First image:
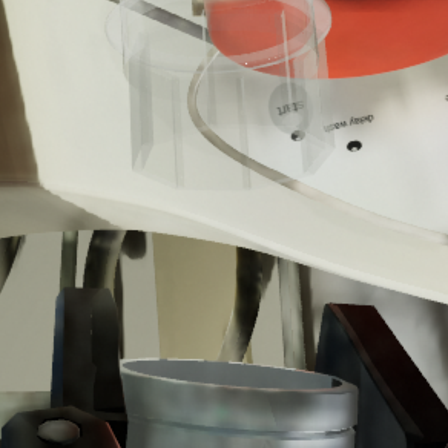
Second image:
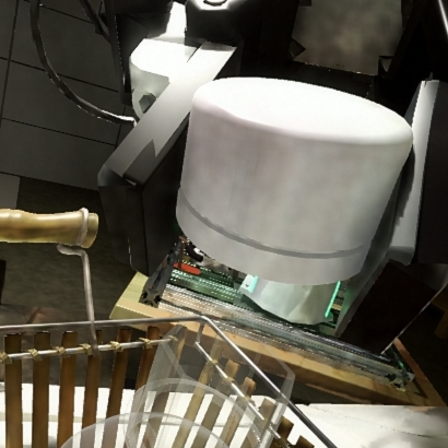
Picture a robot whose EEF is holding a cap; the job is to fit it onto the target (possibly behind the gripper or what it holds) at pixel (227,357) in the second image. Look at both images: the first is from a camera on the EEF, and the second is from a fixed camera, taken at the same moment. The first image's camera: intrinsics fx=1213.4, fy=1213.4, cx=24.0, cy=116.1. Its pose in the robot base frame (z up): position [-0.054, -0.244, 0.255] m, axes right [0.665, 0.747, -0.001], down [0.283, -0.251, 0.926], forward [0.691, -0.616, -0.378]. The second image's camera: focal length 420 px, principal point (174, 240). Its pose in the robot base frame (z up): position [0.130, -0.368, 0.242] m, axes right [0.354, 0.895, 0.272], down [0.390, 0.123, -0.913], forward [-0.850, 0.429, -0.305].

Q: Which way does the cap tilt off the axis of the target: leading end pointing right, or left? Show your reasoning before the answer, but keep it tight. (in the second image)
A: Leading end at (268, 223)
10 mm back along its center line: (283, 166)
If it were straight, that would be at (290, 164)
The difference has a component of 5.6 px left
At about 6.69 px/mm, that's 5.6 / 6.69 = 0.8 mm
Its rear end leans asin(0.8 / 10) = 5° that way, so its leading end points right
=> Right

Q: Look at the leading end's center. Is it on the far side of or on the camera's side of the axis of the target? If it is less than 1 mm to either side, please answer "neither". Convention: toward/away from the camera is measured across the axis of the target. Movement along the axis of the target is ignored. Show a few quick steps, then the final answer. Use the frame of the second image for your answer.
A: The second image: leading end at (268, 223), target at (227, 357)
The first image: leading end at (230, 373), target at (230, 160)
Let g be the gap along the axis, d the offset away from the second image's camera, and s the offset to the right in the second image
s ≈ -1.4 mm
In the second image it looks 22.1 mm out along the axis: 0.86 g + 0.5 d = 22.1
In the first image it looks 26.5 mm out along the axis: 0.94 g - 0.34 d + 0.04 s = 26.5
Solving: g = 27.3 mm, d = -2.7 mm
=> Camera's side

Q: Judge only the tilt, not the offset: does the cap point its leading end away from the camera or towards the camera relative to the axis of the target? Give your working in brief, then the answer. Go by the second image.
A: If it were straight, the cap would be seen about 78° from end-on
It's seen about 62° from end-on
Its rear end leans 78 - 62 = 16° towards the camera, so its leading end points away from the camera
=> Away
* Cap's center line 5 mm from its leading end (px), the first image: (227, 413)
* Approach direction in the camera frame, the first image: [0.00, -0.93, 0.38]
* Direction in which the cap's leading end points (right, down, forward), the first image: [0.07, -0.99, 0.09]
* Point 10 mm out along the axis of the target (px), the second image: (245, 311)
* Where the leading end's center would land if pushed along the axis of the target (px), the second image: (217, 361)
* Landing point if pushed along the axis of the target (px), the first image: (217, 167)
